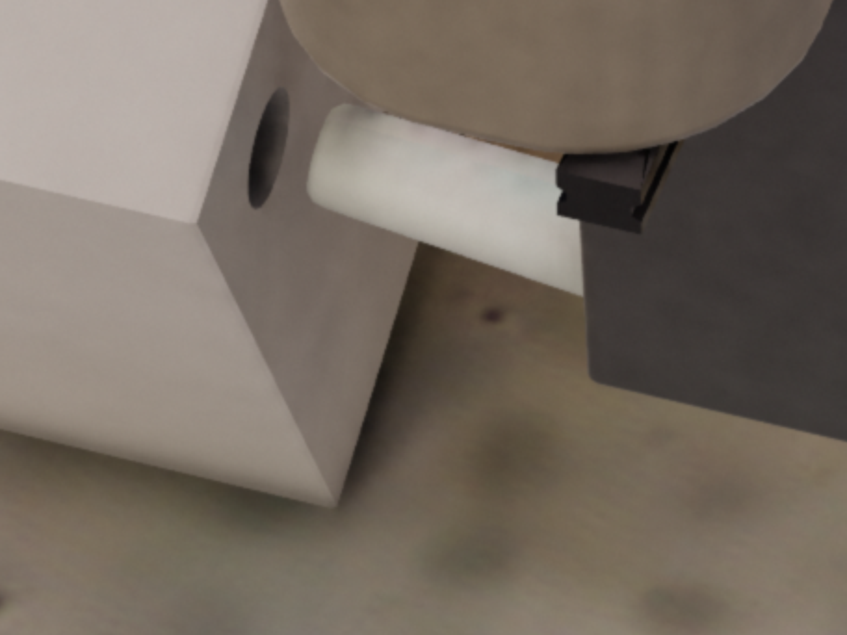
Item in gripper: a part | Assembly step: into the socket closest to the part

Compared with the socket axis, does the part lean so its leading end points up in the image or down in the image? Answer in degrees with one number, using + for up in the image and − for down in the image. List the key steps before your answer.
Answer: Leading end at (319,150)
20 mm back along its center line: (520,212)
If it were straight, that would be at (521,195)
The difference has a component of 16.1 px down in the image
At about 10.66 px/mm, that's 16.1 / 10.66 = 1.5 mm
Its tail end leans asin(1.5 / 20) = 4° that way, so its leading end points up in the image
Answer: +4
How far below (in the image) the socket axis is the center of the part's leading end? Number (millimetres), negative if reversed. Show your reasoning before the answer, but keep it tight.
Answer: Leading end at (319,150), socket at (268,148)
Gap along the axis ≈ 5.2 mm
Pushed straight in, it lands at (267,138)
Its miss has a component of 9.0 px up in the image
Scale that way ≈ 10.56 px/mm
Offset = 9.0 / 10.56 = 0.9 mm
Answer: -0.9
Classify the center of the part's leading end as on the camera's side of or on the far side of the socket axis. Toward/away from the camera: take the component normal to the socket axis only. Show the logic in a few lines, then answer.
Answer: Leading end at (319,150), socket at (268,148)
Gap along the axis ≈ 5.2 mm
Pushed straight in, it lands at (267,138)
Its miss has a component of 3.4 px towards the camera
Scale that way ≈ 2.68 px/mm
Offset = 3.4 / 2.68 = 1.3 mm
Answer: Camera's side
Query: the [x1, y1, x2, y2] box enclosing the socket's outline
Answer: [248, 86, 289, 209]
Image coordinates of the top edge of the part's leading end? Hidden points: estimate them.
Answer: (334,99)
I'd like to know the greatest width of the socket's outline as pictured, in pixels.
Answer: 126 px
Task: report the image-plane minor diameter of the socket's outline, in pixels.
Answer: 32 px
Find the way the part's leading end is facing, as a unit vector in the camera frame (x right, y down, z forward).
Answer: [-0.94, -0.29, 0.19]
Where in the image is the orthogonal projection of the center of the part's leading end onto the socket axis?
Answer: (320,159)
